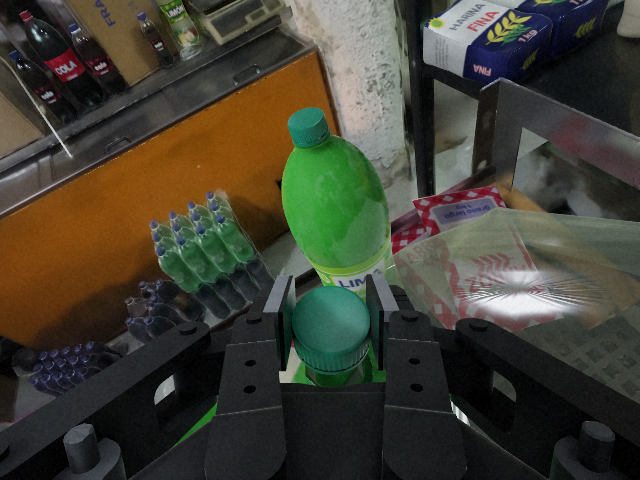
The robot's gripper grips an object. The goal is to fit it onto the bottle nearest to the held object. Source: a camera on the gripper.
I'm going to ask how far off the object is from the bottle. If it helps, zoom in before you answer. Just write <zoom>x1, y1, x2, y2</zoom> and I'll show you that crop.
<zoom>250, 270, 410, 430</zoom>
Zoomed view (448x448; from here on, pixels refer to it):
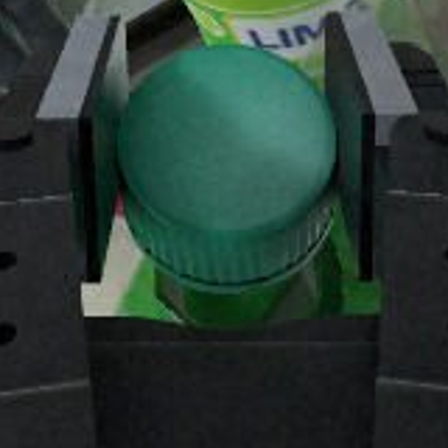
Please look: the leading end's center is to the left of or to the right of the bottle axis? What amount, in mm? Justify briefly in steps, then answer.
Leading end at (228, 187), bottle at (226, 254)
Gap along the axis ≈ 19.0 mm
Pushed straight on, it lands at (257, 236)
Its miss has a component of 31.7 px to the right
Scale that way ≈ 6.1 px/mm
Offset = 31.7 / 6.1 = 5.2 mm
=> 5.2 mm right
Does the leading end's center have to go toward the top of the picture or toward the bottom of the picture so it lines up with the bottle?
down
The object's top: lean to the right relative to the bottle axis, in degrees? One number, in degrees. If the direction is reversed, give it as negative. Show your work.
Leading end at (228, 187)
10 mm back along its center line: (227, 155)
If it were straight, that would be at (211, 158)
The difference has a component of 15.8 px to the right
At about 6.99 px/mm, that's 15.8 / 6.99 = 2.3 mm
Its top leans asin(2.3 / 10) = 13° that way, so its leading end points to the left
=> +13
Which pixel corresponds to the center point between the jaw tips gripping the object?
(226, 90)
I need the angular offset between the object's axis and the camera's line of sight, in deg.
26
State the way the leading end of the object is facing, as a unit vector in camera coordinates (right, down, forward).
[0.04, 0.65, 0.76]
